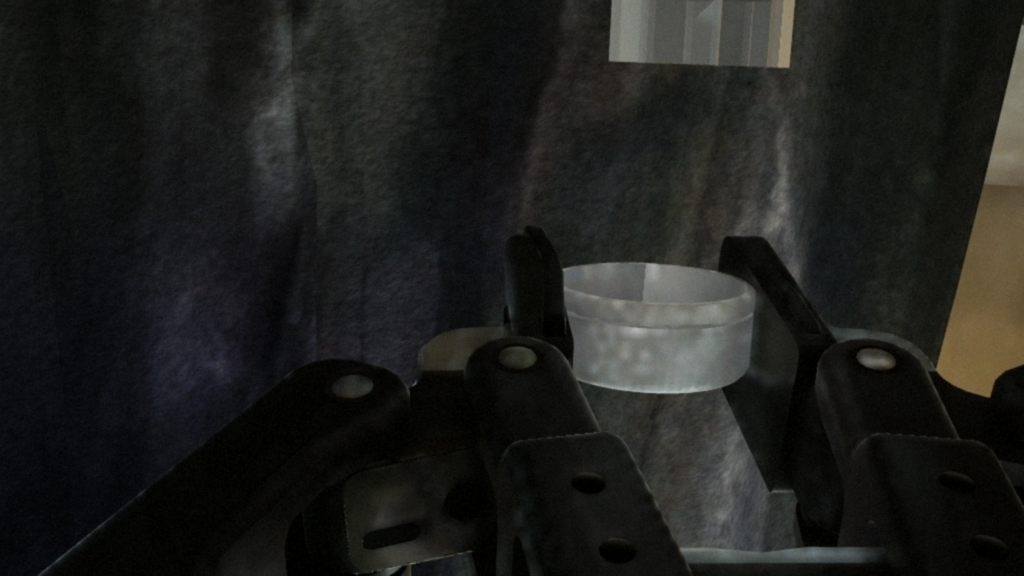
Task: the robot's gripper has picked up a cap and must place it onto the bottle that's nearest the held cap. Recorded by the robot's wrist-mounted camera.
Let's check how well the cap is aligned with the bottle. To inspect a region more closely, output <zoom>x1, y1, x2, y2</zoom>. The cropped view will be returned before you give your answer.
<zoom>510, 10, 950, 450</zoom>
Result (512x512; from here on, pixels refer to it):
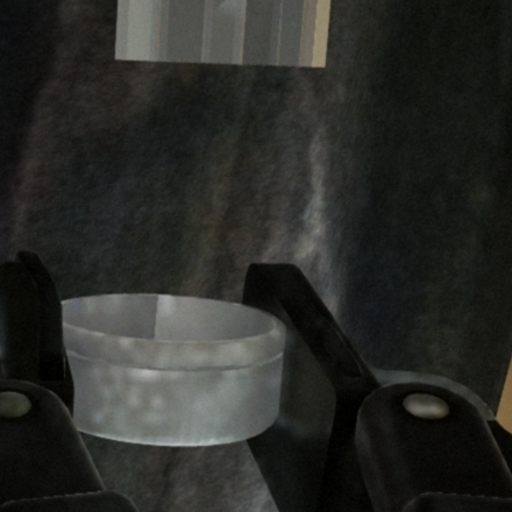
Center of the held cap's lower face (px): (164, 316)
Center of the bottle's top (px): (220, 63)
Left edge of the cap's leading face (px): (45, 309)
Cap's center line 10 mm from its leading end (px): (159, 396)
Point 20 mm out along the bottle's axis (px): (208, 241)
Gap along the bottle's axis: 29.8 mm
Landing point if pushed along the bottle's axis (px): (179, 62)
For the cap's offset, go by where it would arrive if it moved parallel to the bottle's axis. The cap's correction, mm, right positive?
4.6 mm
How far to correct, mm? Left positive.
-4.6 mm
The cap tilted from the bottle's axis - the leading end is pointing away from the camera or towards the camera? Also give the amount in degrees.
Towards, 1°
